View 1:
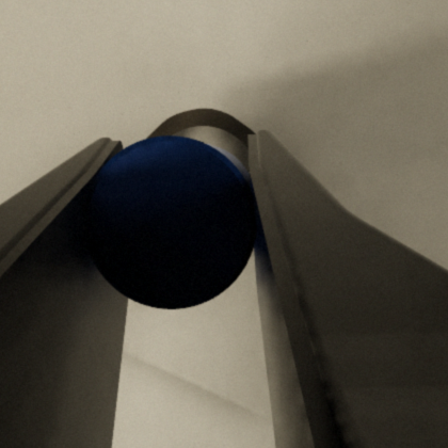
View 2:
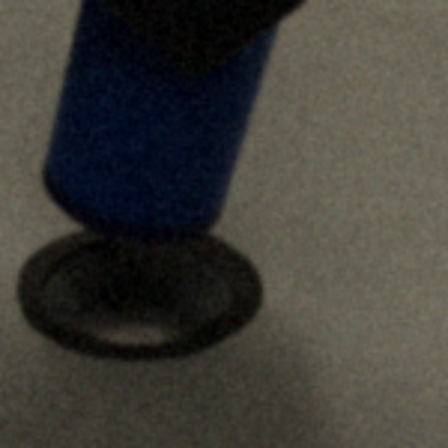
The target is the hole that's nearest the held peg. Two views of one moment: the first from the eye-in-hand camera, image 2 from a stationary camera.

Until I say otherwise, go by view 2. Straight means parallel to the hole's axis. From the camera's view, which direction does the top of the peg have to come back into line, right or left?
Left
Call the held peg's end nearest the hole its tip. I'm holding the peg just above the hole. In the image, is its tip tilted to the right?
No
